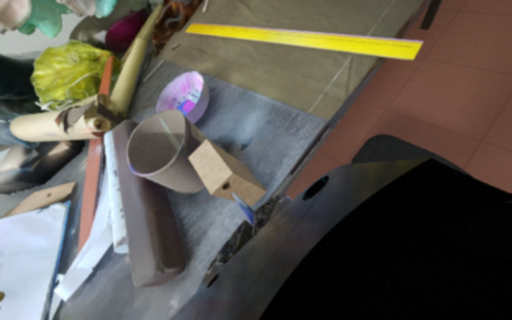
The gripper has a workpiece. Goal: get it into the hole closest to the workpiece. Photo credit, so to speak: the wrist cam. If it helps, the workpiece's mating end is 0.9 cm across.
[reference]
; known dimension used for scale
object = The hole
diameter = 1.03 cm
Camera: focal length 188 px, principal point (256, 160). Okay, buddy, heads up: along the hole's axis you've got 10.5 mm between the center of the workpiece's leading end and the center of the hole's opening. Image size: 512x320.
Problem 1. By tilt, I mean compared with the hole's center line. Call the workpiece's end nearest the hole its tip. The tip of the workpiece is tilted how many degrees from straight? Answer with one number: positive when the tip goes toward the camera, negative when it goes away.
+6°
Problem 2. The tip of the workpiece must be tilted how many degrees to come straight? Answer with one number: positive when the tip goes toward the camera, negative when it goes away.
-6°
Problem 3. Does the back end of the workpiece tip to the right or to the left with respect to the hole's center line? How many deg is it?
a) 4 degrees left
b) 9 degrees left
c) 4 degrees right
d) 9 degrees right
c
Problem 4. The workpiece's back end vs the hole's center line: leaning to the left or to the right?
right
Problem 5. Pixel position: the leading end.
(232, 192)
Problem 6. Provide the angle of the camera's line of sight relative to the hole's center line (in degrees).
59 degrees
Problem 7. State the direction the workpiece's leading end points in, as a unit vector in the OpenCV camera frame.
[-0.64, -0.64, 0.42]
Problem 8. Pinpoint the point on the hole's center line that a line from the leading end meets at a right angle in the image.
(232, 193)
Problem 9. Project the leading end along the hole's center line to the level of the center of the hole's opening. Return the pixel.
(226, 184)
